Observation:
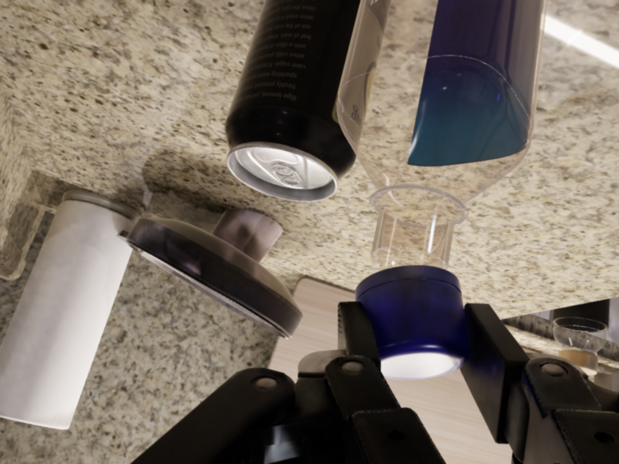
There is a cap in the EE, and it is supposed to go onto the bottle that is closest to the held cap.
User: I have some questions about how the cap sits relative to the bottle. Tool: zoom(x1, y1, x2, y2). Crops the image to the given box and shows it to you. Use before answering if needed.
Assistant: zoom(280, 120, 560, 400)
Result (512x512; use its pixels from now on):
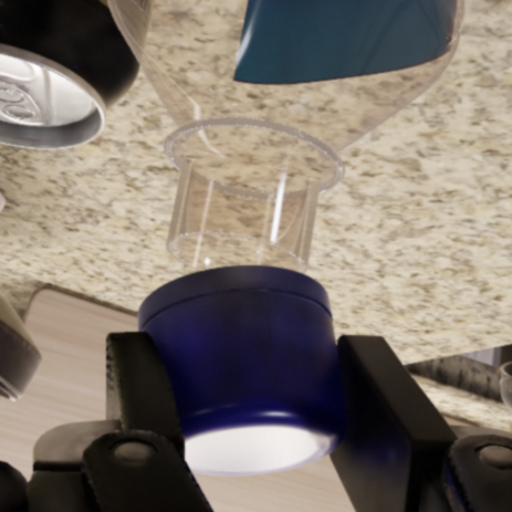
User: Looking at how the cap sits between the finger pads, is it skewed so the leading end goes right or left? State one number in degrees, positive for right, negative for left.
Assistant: -1
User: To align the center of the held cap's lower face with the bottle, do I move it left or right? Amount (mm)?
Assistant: left, 1 mm
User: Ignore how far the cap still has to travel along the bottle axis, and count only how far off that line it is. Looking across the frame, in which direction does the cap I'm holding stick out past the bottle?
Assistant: To the right.
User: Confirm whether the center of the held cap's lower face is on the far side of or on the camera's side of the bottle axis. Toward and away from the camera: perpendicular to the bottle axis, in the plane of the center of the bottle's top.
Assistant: camera's side
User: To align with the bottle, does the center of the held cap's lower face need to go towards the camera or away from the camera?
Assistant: away
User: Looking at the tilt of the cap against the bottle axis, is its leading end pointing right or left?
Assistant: left
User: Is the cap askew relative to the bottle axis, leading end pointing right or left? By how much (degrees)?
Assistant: left, 15°
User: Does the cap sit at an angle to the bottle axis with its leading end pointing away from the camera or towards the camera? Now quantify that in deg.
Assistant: away, 10°
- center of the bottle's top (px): (235, 257)
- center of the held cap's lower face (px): (232, 309)
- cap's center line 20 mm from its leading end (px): (246, 428)
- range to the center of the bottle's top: 19.1 cm
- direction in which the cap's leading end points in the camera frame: [-0.02, -0.85, 0.53]
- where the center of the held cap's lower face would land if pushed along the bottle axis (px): (245, 230)
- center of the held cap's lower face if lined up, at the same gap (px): (222, 331)
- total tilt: 18°
